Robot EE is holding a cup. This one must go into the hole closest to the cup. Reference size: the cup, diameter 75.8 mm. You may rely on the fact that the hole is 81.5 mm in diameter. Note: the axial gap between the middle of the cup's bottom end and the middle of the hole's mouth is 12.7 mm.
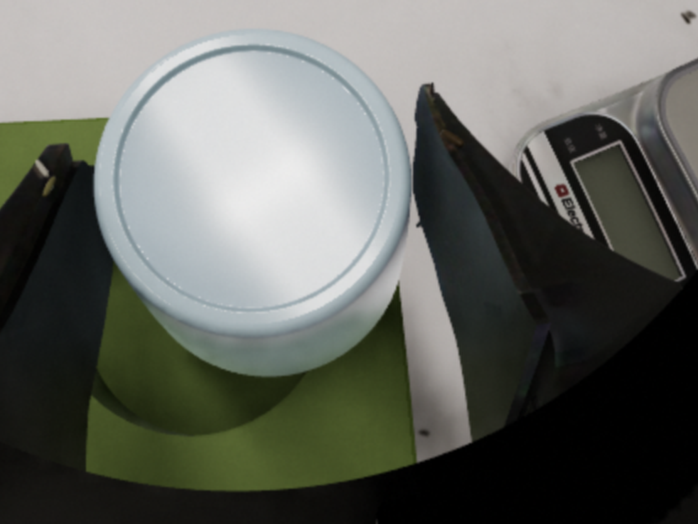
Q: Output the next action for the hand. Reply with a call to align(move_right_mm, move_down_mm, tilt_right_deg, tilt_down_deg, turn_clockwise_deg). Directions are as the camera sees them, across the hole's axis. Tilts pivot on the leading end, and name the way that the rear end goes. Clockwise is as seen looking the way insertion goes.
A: align(-23.6, 13.7, 0, -7, 0)
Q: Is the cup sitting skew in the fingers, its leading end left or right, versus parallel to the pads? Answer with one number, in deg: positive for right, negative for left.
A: -1
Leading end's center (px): (268, 239)
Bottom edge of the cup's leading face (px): (268, 376)
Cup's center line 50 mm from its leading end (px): (259, 206)
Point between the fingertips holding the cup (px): (250, 155)
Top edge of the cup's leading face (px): (267, 108)
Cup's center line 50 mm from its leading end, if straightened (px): (259, 178)
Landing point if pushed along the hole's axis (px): (269, 250)
